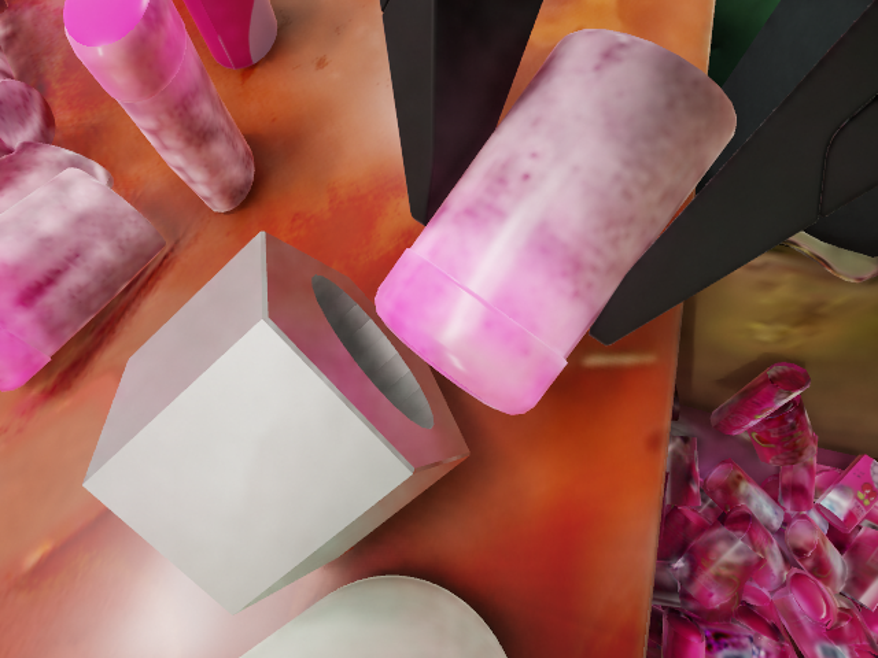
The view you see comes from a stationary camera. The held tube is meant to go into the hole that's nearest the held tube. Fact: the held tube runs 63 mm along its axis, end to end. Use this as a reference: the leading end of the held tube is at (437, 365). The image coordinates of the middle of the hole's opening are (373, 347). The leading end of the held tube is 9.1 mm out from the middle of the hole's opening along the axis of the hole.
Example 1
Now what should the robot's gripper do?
Tilt the held tube's back end 14 degrees toward the bottom of the picture and 4 degrees toward the viewer, pivoting on its leading end. Shift the held tube 1.09 cm toward the top of the picture and 0.50 cm away from the viewer. Then push it straight in.
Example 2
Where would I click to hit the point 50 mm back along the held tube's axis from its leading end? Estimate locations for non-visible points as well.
(598, 146)
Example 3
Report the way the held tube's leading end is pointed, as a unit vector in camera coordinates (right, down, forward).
[-0.59, 0.81, 0.07]
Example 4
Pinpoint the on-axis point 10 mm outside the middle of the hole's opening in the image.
(409, 316)
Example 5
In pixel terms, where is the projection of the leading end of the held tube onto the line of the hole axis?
(406, 319)
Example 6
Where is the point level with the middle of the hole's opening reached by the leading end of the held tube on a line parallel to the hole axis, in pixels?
(402, 394)
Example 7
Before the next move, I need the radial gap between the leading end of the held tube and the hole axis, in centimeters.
1.20 cm
